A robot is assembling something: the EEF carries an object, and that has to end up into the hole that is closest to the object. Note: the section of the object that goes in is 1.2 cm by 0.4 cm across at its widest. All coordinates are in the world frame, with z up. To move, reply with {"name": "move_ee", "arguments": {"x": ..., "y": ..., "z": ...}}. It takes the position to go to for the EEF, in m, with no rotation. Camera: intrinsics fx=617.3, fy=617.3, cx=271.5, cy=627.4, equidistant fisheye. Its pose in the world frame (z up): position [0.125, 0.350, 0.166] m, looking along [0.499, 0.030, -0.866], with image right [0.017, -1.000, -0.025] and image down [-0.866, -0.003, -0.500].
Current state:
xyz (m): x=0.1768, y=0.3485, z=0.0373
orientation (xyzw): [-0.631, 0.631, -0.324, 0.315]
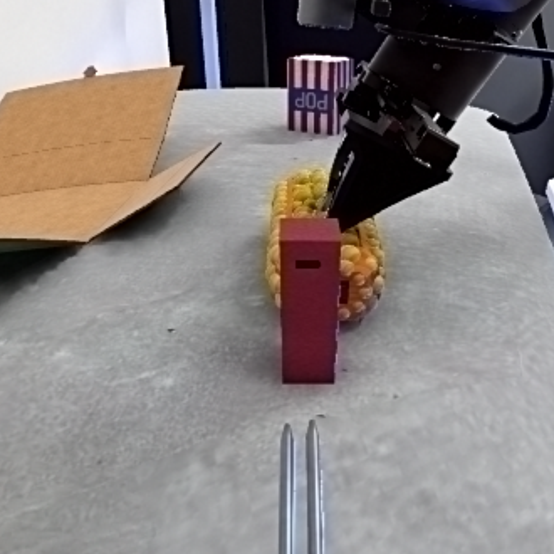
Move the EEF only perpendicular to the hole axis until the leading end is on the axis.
{"name": "move_ee", "arguments": {"x": 0.1768, "y": 0.3433, "z": 0.0355}}
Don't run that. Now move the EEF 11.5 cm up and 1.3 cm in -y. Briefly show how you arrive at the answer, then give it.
Now at x=0.1768, y=0.3485, z=0.0373
Move by x=0.0000, y=-0.0130, z=0.1150
x: 0.1768 + 0.0000 = 0.1768
y: 0.3485 - 0.0130 = 0.3355
z: 0.0373 + 0.1150 = 0.1523
Answer: {"name": "move_ee", "arguments": {"x": 0.1768, "y": 0.3355, "z": 0.1523}}
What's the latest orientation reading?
[-0.631, 0.631, -0.324, 0.315]
